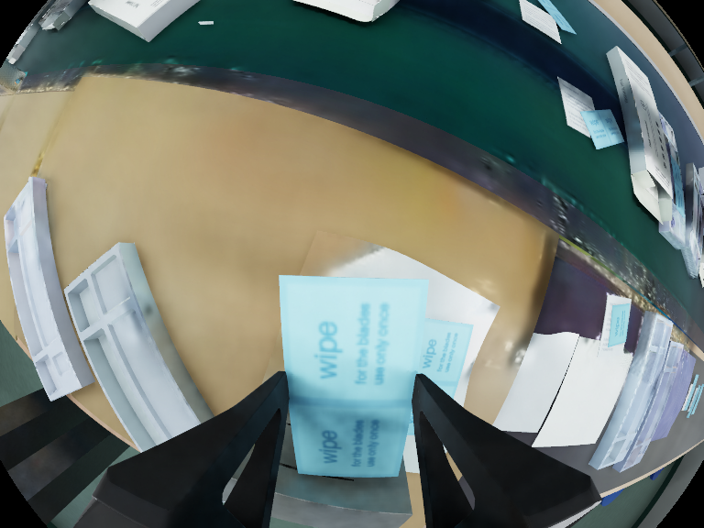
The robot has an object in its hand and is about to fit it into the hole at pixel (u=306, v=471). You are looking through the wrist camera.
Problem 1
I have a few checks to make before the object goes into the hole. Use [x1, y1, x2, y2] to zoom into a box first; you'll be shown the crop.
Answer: [200, 98, 630, 528]
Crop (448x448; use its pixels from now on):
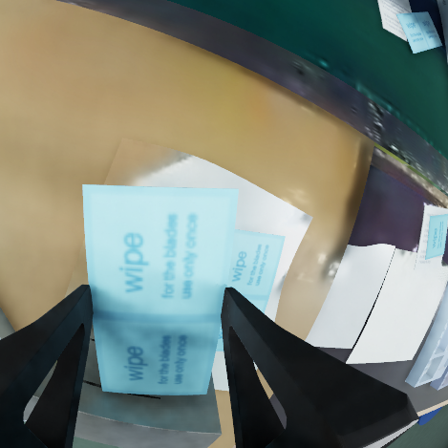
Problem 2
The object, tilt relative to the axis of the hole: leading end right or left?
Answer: Right
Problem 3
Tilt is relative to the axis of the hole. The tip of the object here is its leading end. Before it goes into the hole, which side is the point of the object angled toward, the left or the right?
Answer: It's angled toward the right.
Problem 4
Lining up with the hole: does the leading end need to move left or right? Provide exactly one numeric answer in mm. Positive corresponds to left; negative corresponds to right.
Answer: +20.6
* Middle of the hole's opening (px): (111, 388)
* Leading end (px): (154, 394)
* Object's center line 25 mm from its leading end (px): (155, 363)
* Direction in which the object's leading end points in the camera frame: [-0.03, 0.98, 0.19]
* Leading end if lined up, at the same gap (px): (114, 381)
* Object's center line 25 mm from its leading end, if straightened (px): (170, 365)
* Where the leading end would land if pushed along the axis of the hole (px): (150, 401)
